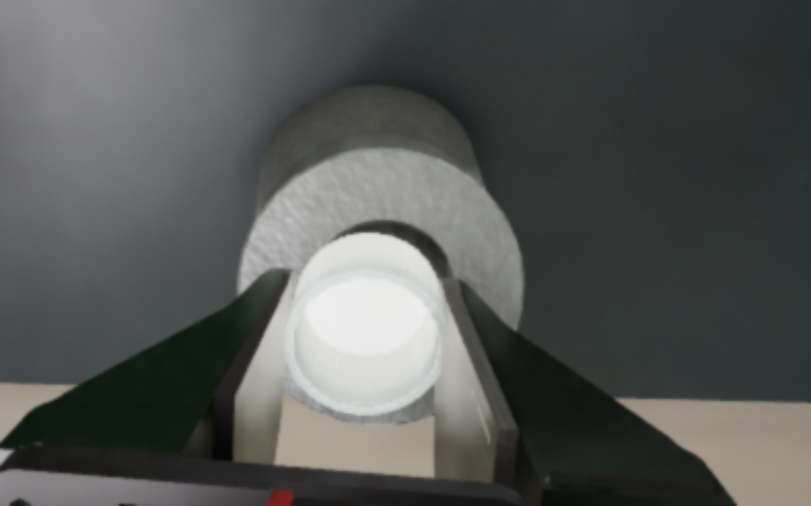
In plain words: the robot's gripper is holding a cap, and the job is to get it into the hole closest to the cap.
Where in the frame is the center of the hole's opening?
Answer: (381, 290)

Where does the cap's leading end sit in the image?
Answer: (368, 295)

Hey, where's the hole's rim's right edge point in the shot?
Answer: (454, 282)

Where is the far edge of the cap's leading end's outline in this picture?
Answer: (375, 358)

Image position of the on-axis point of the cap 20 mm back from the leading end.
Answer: (366, 341)

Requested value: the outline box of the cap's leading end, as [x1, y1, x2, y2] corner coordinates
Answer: [297, 230, 439, 357]

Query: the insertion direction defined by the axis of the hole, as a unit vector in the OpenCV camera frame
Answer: [-0.01, -0.13, 0.99]

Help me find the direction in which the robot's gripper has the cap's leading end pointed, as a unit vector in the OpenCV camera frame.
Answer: [0.03, -0.27, 0.96]

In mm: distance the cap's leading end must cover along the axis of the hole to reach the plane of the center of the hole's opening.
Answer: 3 mm

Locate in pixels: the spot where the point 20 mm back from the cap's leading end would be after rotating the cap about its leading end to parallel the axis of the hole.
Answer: (370, 327)

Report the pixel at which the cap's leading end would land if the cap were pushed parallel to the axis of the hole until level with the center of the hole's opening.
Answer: (367, 290)

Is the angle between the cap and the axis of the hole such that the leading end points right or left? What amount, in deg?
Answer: Right, 3°

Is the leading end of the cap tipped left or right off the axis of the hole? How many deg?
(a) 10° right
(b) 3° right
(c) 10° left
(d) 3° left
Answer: b

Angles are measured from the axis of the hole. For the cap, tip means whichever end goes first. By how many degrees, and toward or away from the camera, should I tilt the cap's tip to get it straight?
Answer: 8 degrees, away from the camera.

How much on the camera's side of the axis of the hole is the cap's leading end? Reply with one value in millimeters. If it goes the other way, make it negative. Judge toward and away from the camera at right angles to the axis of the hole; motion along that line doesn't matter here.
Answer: 0

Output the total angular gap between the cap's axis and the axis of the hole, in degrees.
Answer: 9°
